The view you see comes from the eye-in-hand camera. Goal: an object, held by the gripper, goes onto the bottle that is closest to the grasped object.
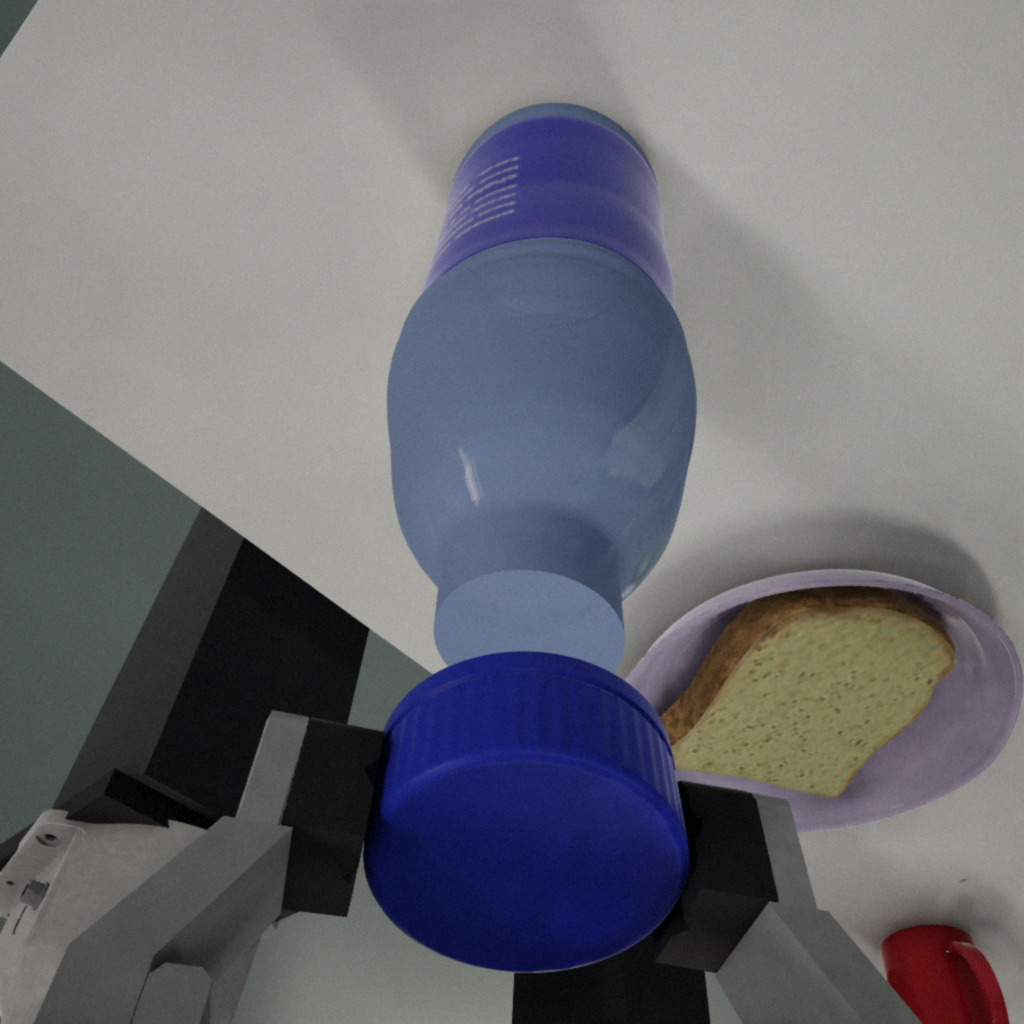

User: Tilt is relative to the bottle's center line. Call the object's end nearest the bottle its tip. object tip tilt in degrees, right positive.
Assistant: -2

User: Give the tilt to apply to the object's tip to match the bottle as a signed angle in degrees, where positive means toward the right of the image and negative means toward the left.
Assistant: +2°

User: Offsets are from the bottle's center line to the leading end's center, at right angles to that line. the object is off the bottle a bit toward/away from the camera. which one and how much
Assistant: toward, 13.6 mm

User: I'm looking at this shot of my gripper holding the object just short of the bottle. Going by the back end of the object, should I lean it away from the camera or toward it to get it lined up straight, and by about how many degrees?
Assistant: Away from the camera, 12°
